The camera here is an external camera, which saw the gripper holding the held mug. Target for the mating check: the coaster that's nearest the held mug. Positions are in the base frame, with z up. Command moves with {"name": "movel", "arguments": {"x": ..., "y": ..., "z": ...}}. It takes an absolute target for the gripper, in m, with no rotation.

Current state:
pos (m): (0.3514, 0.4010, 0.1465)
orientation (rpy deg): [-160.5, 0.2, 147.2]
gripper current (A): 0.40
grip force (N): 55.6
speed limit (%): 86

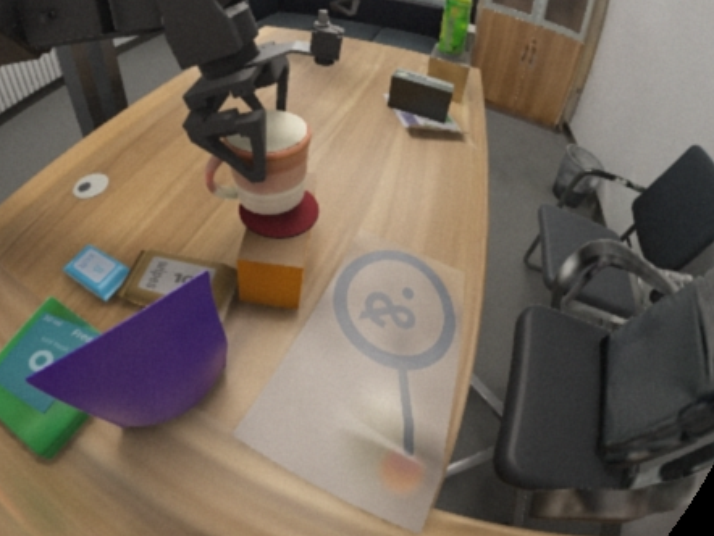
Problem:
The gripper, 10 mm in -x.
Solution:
{"name": "movel", "arguments": {"x": 0.3414, "y": 0.4010, "z": 0.1465}}

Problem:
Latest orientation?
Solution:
[-160.5, 0.2, 147.2]
